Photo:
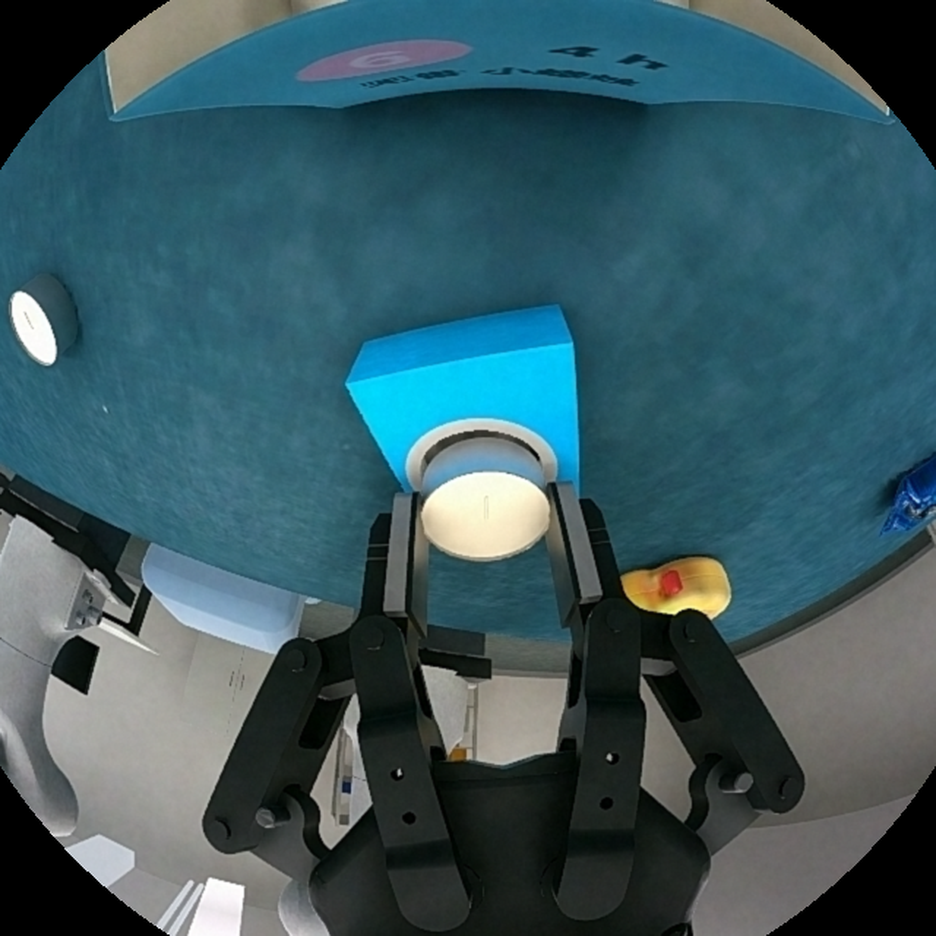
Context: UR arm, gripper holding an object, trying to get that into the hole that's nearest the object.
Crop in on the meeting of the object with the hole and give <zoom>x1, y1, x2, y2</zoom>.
<zoom>340, 340, 600, 600</zoom>
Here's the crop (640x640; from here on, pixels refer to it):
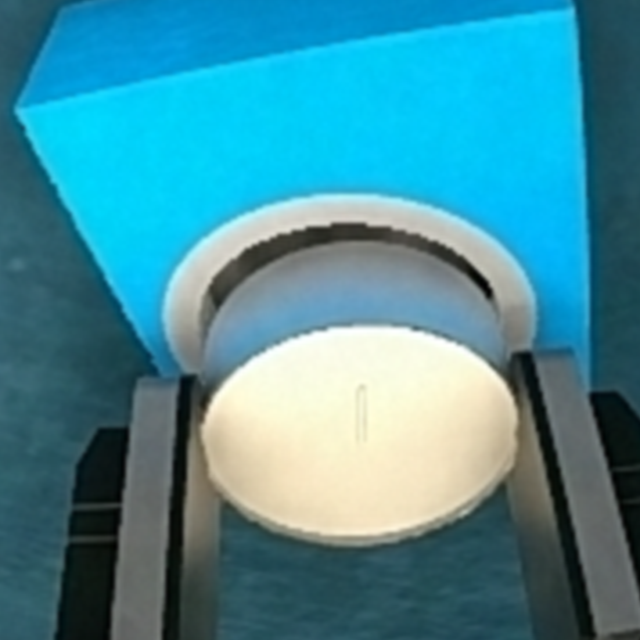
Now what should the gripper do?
Swing the object's tail end 3° left and 10° away from the camera, pivoting on its leading end. Then push it straight in.
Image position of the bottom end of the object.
[354, 361]
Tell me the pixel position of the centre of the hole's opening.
[350, 334]
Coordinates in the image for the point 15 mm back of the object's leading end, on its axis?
[361, 447]
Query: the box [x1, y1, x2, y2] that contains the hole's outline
[198, 225, 502, 420]
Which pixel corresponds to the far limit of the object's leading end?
[354, 460]
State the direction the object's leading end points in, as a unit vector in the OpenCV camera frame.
[-0.02, -0.63, 0.77]
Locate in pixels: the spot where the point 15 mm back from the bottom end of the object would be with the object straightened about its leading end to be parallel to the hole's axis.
[353, 461]
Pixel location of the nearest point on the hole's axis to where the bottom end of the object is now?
[349, 360]
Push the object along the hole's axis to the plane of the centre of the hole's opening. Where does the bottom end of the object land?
[354, 335]
